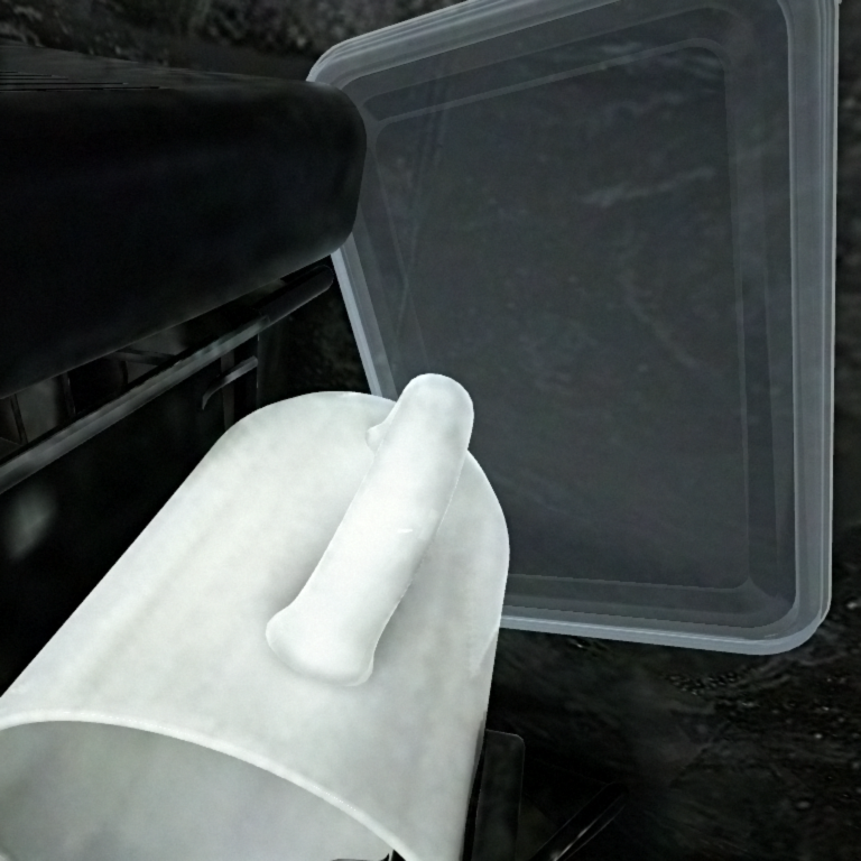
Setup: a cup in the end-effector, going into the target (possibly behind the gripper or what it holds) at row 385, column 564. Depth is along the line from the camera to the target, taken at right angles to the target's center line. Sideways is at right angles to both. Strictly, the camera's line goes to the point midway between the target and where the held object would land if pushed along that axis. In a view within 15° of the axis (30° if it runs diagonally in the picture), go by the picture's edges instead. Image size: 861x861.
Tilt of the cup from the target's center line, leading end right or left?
Left

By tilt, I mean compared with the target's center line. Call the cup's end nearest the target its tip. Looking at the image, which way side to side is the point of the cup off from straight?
Left

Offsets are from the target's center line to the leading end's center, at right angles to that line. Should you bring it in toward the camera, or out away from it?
In toward the camera
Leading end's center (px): (364, 505)
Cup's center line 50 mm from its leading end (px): (294, 667)
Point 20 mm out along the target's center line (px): (548, 414)
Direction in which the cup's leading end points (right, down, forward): [0.20, -0.55, 0.81]
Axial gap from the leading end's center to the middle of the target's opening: 76 mm
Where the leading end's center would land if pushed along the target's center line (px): (465, 380)
